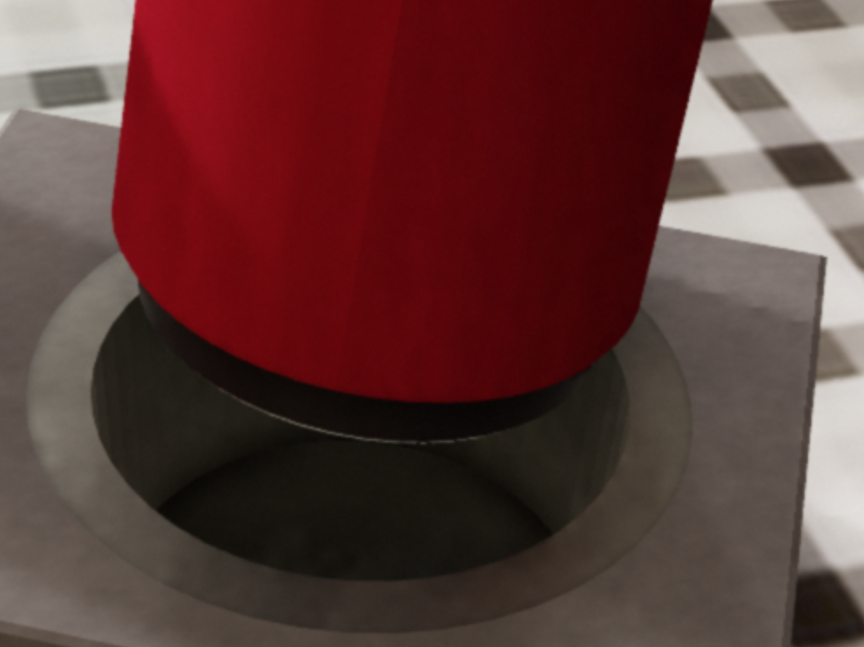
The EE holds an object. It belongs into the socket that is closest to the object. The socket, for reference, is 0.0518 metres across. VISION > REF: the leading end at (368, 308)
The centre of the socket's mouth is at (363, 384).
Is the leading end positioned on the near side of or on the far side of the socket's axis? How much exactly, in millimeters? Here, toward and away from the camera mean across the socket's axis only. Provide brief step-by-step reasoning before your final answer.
Leading end at (368, 308), socket at (363, 384)
Gap along the axis ≈ 3.9 mm
Pushed straight in, it lands at (367, 340)
Its miss has a component of 44.8 px to the far side
Scale that way ≈ 6.59 px/mm
Offset = 44.8 / 6.59 = 6.8 mm
Answer: 6.8 mm to the far side
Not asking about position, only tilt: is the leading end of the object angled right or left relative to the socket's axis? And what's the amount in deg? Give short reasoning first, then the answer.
Leading end at (368, 308)
20 mm back along its center line: (402, 116)
If it were straight, that would be at (379, 125)
The difference has a component of 22.9 px right
At about 11.27 px/mm, that's 22.9 / 11.27 = 2.0 mm
Its tail end leans asin(2.0 / 20) = 6° that way, so its leading end points left
Answer: 6° left
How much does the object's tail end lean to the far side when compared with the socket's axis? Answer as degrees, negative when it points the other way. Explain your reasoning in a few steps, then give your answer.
If it were straight, the object would be seen about 52° from end-on
It's seen about 58° from end-on
Its tail end leans 58 - 52 = 6° to the far side, so its leading end points to the near side
Answer: +6
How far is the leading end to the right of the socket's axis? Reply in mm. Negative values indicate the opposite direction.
+0.1
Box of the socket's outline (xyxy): [92, 225, 630, 580]
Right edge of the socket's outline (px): (630, 401)
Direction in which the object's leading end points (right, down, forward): [-0.16, 0.71, 0.69]
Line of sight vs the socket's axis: 50°
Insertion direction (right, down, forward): [-0.06, 0.65, 0.76]
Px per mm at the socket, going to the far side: 6.8
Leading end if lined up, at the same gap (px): (364, 352)
